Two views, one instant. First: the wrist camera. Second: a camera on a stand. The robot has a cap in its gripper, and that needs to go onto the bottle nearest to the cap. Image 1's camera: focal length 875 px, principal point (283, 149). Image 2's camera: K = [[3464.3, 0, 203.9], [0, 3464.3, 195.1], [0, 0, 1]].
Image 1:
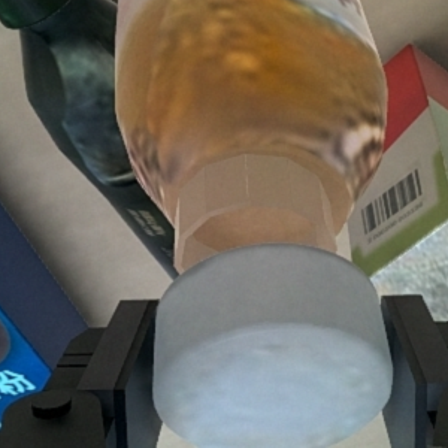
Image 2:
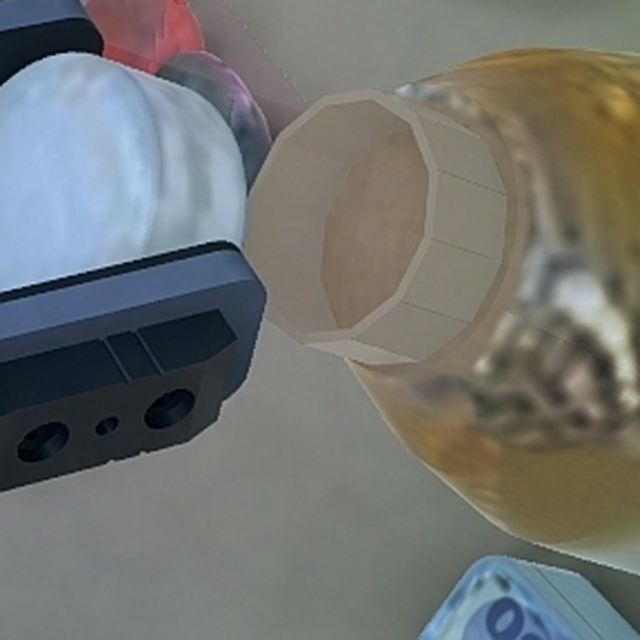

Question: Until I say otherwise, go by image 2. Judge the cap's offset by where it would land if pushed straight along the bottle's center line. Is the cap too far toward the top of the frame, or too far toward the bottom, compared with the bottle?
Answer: Too far toward the bottom

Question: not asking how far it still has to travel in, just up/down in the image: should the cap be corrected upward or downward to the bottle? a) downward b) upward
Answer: b

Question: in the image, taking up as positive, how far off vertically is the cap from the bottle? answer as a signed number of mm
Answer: -10.0 mm

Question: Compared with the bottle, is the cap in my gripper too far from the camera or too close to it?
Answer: It's too far from the camera.
